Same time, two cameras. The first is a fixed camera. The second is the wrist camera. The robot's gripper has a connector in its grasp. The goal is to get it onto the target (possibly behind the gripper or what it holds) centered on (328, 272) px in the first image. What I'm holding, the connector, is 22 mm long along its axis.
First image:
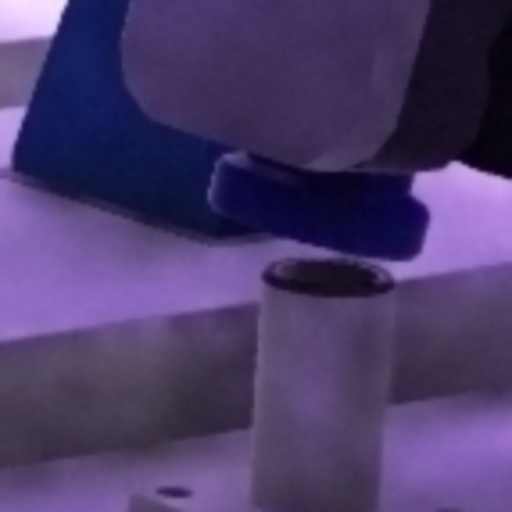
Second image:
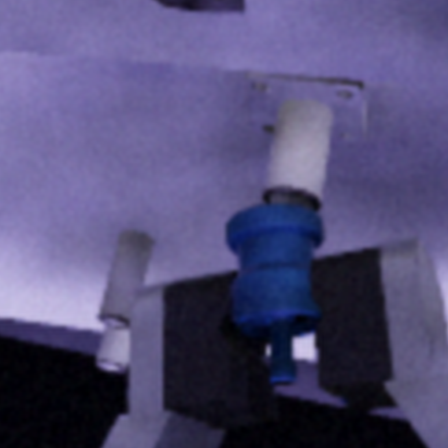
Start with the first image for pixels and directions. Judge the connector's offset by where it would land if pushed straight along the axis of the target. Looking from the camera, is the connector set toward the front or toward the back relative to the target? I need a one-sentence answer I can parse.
It is set toward the front.

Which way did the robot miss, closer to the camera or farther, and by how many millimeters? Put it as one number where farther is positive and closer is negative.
-2 mm

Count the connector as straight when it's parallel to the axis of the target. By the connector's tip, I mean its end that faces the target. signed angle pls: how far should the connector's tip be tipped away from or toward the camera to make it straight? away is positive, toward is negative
+7°

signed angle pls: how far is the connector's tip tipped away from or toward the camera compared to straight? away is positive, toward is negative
-7°

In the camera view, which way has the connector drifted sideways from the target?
To the left

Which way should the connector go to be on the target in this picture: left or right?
right

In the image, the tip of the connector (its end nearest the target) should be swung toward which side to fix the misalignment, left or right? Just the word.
right

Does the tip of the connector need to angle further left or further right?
Further right
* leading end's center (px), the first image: (312, 232)
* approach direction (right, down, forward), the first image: [-0.06, 0.98, 0.21]
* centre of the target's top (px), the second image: (291, 203)
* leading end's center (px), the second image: (274, 221)
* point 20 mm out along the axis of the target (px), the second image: (268, 344)
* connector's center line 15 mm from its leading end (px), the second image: (280, 328)
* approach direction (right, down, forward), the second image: [0.16, -0.81, 0.56]
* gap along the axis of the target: 3 mm
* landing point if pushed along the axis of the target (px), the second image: (277, 203)
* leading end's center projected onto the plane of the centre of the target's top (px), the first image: (309, 277)

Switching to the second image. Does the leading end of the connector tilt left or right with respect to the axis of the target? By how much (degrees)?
12° left

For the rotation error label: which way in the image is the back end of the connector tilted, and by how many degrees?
Right, 12°

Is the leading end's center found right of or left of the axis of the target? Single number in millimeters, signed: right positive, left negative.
-2

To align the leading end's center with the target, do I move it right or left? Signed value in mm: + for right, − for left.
+2
